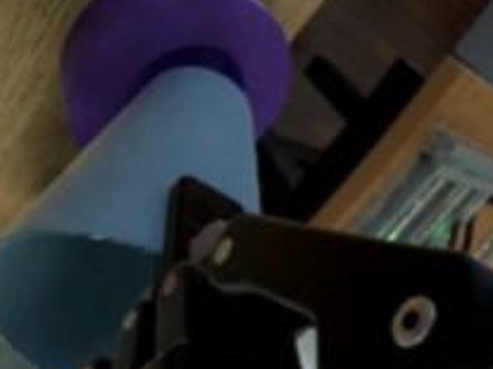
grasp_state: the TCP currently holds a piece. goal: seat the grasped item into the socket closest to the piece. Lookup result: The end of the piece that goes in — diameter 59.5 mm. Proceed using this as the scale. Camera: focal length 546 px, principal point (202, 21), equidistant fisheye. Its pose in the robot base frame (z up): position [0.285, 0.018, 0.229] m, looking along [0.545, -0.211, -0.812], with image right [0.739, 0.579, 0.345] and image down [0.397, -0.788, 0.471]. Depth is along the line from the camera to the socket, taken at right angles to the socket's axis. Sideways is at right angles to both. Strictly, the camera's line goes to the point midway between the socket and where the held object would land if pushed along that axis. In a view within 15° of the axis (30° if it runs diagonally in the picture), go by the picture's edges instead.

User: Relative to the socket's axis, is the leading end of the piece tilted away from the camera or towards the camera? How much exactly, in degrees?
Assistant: 20° away
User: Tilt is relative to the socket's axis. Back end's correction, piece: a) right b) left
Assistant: a
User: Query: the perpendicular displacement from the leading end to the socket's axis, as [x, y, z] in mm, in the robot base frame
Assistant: [0.1, -0.3, 0.0]
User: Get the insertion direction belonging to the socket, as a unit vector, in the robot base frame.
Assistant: [0.00, 0.00, -1.00]
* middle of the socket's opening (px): (186, 99)
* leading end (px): (195, 115)
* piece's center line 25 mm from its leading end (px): (185, 145)
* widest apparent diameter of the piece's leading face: 112 px
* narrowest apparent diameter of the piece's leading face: 93 px
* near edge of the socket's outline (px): (161, 54)
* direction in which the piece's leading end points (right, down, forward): [0.17, -0.36, 0.91]
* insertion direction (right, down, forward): [-0.35, -0.47, 0.81]
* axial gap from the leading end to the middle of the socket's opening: 13.5 mm
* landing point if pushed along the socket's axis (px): (186, 98)
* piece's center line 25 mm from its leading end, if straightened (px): (215, 150)
